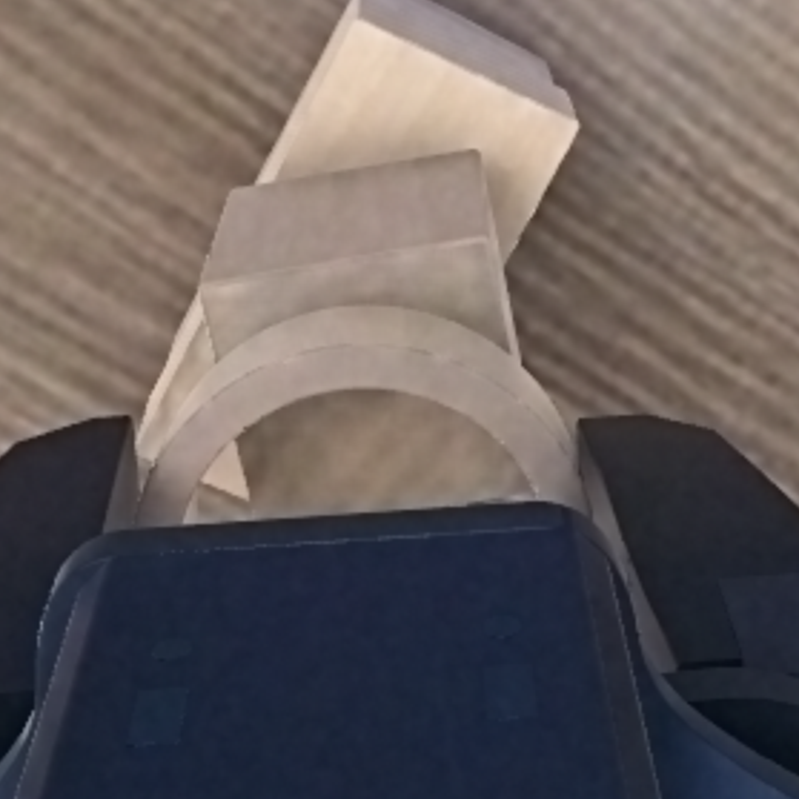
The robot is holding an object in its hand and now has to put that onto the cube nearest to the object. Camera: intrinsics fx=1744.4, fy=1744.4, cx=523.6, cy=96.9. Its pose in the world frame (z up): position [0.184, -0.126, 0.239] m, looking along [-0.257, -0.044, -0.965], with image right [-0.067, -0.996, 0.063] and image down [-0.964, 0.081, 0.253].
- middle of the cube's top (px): [370, 392]
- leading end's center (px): [369, 511]
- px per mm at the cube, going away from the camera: 9.3
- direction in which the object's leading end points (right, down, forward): [-0.07, -0.11, 0.99]
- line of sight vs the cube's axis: 24°
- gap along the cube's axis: 7 mm
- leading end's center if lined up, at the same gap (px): [369, 422]
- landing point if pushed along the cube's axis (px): [371, 477]
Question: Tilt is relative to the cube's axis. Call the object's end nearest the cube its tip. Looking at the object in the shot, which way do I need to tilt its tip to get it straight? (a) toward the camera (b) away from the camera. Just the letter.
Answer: a
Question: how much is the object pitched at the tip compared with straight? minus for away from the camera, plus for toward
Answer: -8°
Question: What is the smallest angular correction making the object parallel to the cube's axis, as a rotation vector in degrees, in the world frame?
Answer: [-1, -8, 0]
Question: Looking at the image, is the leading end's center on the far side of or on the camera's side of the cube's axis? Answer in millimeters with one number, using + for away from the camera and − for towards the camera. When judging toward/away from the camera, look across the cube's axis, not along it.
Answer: 9
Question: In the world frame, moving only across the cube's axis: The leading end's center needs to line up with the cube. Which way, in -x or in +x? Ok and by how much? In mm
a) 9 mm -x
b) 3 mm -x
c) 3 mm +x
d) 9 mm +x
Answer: d
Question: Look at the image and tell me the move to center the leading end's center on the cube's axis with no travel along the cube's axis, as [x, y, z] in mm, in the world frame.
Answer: [9.3, -0.8, 0.0]
